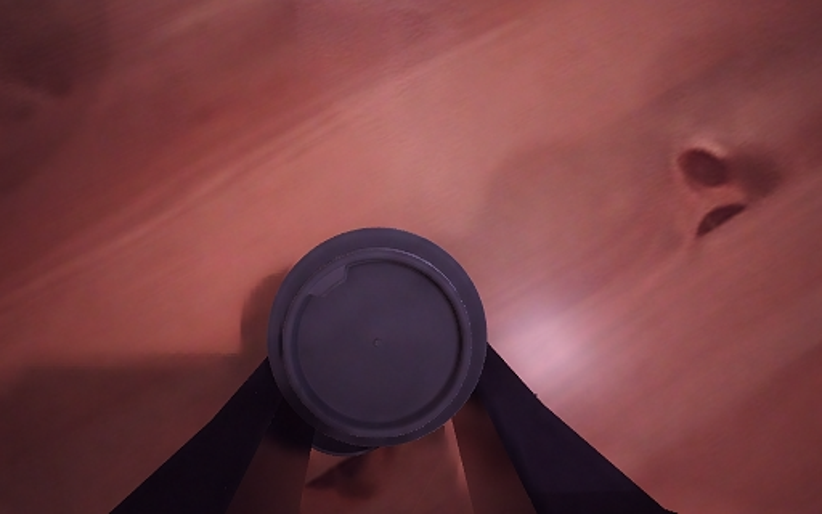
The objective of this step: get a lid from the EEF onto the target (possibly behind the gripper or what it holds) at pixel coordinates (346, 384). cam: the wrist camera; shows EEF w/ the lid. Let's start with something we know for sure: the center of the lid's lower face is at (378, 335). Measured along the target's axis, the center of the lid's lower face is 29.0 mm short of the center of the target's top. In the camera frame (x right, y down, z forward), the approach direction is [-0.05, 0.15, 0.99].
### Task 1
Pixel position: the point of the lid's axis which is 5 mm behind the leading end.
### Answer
(378, 341)

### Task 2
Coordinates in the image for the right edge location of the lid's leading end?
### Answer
(485, 335)

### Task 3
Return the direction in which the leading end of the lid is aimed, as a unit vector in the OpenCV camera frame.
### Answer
[-0.05, -0.04, 1.00]

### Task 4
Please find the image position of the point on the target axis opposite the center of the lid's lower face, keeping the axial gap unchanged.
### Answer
(333, 401)

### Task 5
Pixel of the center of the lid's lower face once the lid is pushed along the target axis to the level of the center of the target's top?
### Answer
(380, 335)

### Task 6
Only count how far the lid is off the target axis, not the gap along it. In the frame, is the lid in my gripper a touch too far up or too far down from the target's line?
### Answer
up

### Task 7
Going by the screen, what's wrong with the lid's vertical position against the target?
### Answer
It's high

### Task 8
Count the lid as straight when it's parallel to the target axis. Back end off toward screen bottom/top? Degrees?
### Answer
Toward screen bottom, 11°

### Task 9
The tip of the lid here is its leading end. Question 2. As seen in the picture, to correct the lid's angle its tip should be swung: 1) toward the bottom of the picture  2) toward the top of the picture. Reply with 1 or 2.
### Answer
1

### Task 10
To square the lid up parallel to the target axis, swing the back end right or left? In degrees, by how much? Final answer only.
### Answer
0°

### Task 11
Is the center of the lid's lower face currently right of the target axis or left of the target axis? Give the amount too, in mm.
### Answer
right, 7 mm

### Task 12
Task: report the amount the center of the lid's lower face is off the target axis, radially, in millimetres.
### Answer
13 mm
